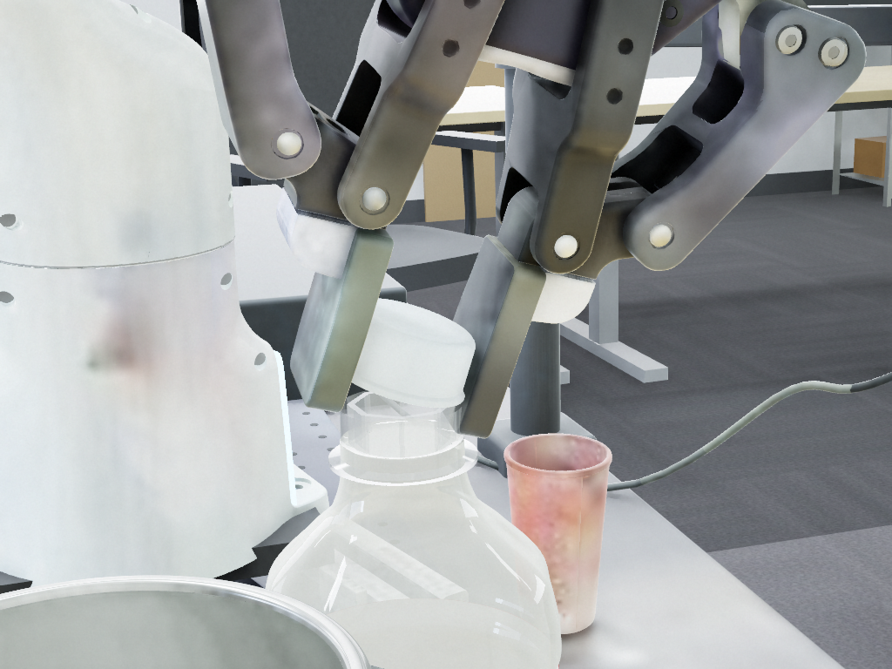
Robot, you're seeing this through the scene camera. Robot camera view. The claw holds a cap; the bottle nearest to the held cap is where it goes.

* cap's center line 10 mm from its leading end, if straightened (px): (394, 329)

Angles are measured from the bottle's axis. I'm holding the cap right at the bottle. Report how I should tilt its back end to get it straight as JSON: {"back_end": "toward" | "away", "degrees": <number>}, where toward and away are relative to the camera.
{"back_end": "away", "degrees": 3}
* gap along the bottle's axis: 5.3 mm

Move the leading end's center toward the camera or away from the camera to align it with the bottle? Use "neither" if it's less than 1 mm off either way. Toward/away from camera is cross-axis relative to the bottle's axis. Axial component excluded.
neither
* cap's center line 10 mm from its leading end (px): (410, 331)
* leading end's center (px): (396, 377)
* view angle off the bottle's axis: 73°
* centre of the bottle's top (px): (401, 402)
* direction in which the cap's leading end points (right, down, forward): [-0.30, 0.92, 0.27]
